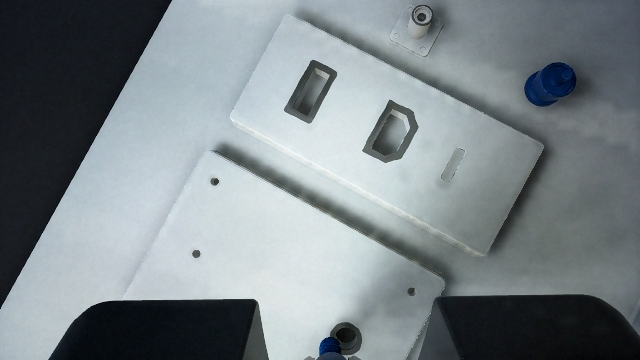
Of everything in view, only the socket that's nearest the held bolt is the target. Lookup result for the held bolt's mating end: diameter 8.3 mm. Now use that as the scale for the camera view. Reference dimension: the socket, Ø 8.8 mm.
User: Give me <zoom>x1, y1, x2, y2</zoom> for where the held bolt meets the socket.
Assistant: <zoom>260, 260, 360, 360</zoom>
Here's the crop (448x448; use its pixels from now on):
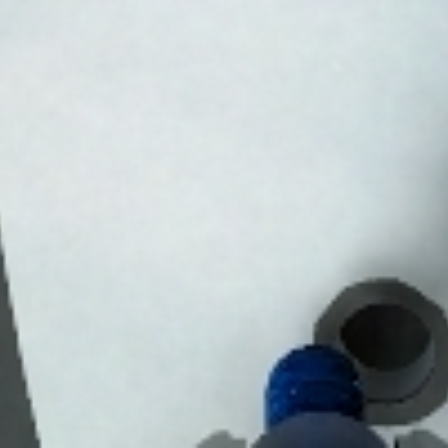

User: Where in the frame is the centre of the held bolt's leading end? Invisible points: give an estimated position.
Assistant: (314, 389)

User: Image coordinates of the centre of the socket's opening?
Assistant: (384, 353)

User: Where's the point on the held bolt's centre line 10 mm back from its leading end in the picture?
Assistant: (317, 438)

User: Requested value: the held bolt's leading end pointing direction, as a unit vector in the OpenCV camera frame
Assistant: [0.00, -0.03, 1.00]

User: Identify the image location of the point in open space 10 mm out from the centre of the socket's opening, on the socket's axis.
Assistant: (383, 389)

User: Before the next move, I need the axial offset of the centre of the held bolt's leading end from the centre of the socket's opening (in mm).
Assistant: 4.2

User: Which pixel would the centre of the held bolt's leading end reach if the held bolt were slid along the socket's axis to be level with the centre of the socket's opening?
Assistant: (316, 374)

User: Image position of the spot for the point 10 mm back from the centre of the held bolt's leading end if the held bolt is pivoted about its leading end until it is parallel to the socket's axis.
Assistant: (309, 428)

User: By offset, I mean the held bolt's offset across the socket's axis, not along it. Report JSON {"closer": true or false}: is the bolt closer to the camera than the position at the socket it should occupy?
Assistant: {"closer": false}

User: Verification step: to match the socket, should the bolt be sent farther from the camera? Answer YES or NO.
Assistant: NO

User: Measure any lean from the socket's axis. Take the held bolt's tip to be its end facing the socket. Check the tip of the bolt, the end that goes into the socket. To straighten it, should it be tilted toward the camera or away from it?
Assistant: Away from it

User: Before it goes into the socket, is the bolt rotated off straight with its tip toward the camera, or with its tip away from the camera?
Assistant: It's rotated with its tip toward the camera.

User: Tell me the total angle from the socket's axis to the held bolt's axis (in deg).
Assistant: 5.9
